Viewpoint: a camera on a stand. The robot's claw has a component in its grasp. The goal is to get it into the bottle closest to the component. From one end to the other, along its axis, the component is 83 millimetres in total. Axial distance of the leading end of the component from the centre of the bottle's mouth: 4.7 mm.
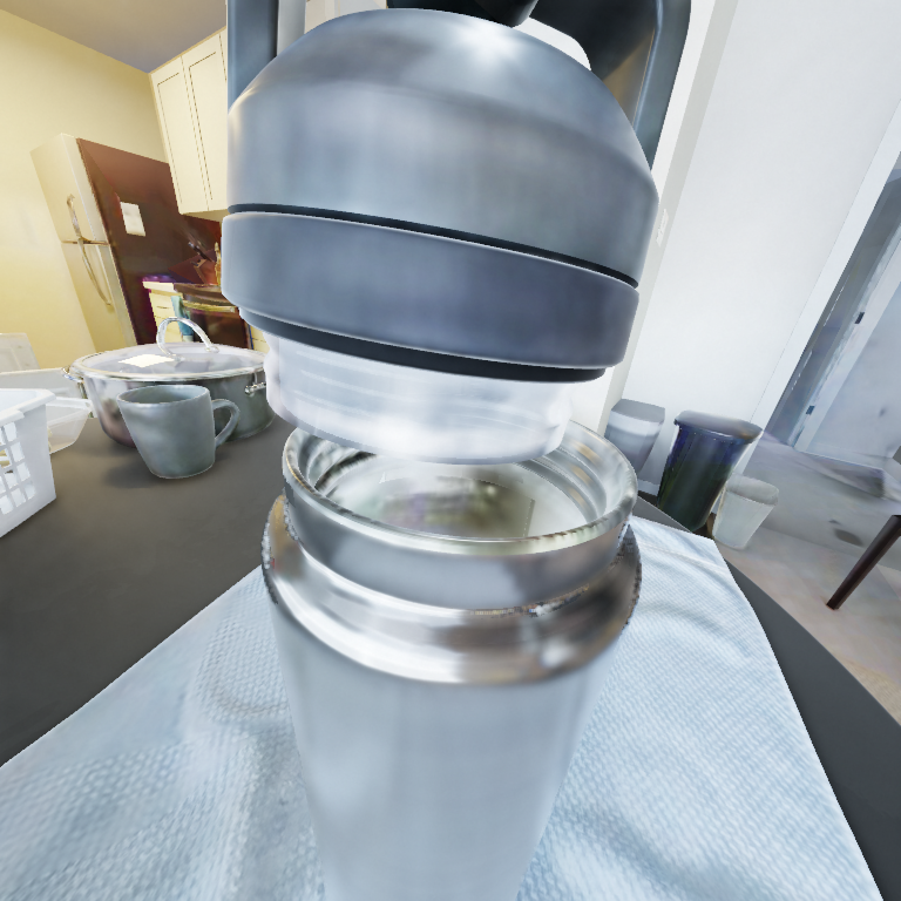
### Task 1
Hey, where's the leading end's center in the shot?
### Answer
[423, 401]
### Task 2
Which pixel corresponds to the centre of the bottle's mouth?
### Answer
[460, 436]
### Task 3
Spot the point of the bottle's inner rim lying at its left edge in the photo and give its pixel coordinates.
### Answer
[304, 424]
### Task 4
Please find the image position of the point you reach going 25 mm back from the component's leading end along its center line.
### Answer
[438, 290]
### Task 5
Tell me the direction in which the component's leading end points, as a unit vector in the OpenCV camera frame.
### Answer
[-0.16, 0.90, 0.39]
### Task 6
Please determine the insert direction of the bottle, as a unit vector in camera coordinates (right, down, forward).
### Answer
[-0.08, 0.91, 0.42]
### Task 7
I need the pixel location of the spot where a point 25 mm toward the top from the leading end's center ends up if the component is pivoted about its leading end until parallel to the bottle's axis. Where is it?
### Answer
[428, 289]
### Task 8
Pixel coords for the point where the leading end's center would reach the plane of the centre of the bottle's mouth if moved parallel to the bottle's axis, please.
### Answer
[422, 419]
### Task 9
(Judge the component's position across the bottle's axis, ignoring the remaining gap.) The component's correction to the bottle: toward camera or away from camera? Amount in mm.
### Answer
Toward camera, 9.0 mm.
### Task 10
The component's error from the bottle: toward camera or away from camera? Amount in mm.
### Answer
Away from camera, 9.0 mm.
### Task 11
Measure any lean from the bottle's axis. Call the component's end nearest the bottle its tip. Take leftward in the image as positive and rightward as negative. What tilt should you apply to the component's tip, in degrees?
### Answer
-4.6°
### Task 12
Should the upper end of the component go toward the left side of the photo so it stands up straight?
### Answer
Yes
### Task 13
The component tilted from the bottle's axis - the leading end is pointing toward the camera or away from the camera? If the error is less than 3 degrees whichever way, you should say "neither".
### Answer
neither
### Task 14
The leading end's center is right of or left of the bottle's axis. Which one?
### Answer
left
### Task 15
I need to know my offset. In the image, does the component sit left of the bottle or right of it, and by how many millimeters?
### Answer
Left of it, 9.5 mm
